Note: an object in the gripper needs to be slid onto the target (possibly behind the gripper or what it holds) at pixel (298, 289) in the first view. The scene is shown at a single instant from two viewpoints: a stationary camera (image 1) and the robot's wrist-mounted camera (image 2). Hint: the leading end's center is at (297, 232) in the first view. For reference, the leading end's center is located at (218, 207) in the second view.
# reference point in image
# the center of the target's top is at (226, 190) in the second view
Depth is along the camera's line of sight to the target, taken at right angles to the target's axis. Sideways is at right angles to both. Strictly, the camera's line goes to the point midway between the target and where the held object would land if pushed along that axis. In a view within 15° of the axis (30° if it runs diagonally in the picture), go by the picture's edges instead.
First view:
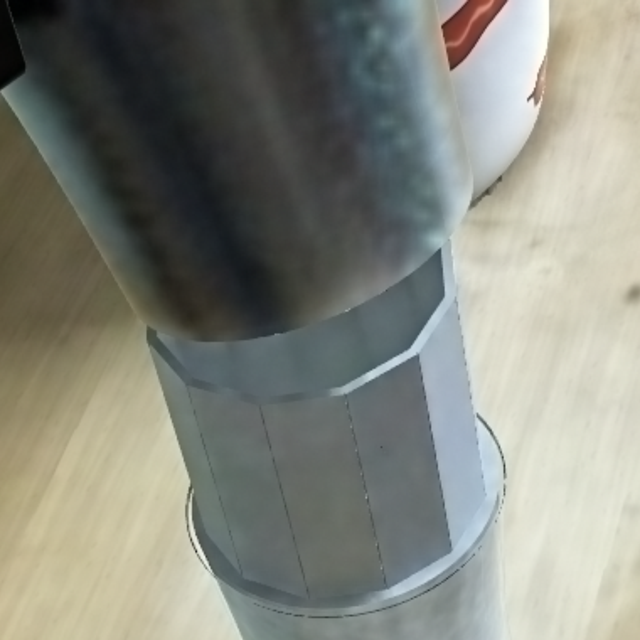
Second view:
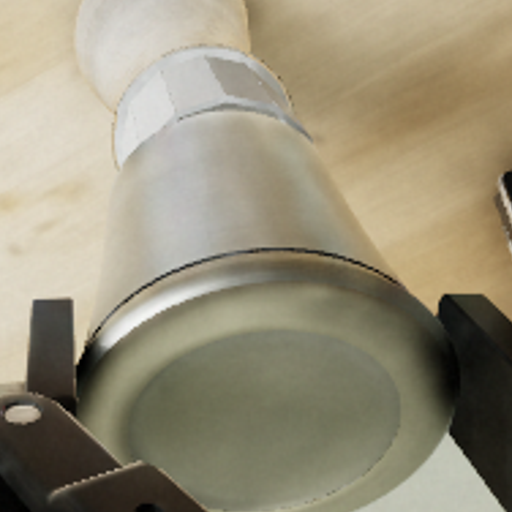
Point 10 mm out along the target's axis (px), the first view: (285, 232)
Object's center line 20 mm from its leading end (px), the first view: (245, 98)
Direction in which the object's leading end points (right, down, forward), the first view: [0.33, 0.72, 0.61]
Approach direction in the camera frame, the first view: [0.17, 0.61, 0.78]
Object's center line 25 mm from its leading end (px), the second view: (232, 281)
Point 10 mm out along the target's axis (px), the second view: (233, 206)
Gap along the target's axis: 7.3 mm
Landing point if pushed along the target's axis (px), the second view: (213, 195)
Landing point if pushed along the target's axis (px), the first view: (306, 273)

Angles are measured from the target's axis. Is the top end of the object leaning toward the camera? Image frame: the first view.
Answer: No

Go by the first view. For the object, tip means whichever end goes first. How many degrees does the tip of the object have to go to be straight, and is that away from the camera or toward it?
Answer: 12°, away from the camera

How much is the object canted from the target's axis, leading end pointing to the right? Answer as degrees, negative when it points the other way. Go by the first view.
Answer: 8

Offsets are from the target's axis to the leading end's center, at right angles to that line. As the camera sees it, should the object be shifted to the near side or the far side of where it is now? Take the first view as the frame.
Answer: the near side

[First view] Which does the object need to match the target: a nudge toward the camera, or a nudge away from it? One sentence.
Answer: It needs a nudge toward the camera.

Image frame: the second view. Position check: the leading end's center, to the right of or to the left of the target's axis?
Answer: Left

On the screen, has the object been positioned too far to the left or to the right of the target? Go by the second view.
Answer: It has been positioned too far to the left.
